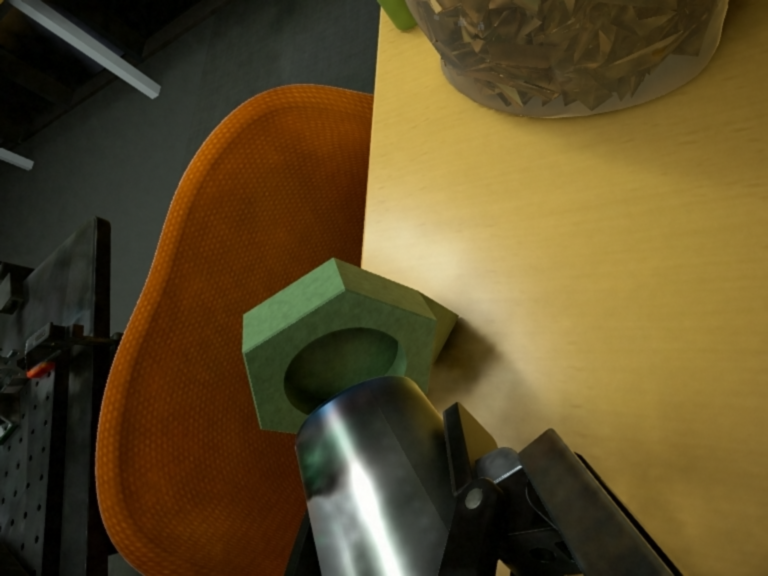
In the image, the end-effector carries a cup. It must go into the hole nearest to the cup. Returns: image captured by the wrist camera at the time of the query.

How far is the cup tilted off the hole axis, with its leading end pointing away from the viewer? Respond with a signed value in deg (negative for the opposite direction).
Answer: -13

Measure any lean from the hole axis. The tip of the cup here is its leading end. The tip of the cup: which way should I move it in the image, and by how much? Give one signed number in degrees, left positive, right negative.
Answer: -9°

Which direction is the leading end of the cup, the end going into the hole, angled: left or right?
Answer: left

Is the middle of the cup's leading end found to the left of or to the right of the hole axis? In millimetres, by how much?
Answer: 0.3 mm left

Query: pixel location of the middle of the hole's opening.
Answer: (347, 376)

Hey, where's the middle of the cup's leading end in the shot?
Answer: (357, 414)

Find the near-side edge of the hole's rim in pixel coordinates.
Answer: (334, 330)

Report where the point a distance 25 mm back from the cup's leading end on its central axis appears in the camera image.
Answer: (384, 473)

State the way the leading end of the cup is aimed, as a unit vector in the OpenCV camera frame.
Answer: [-0.44, -0.65, 0.62]

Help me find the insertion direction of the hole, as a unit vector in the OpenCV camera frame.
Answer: [-0.28, -0.53, 0.80]

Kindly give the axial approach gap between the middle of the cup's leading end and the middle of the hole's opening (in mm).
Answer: 21.3

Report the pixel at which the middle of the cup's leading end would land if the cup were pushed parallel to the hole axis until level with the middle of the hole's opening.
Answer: (347, 377)

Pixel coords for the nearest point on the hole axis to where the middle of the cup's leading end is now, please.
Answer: (358, 414)

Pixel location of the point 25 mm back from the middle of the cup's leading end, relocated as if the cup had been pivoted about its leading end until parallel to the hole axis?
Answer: (373, 471)

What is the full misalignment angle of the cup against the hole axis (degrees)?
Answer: 15
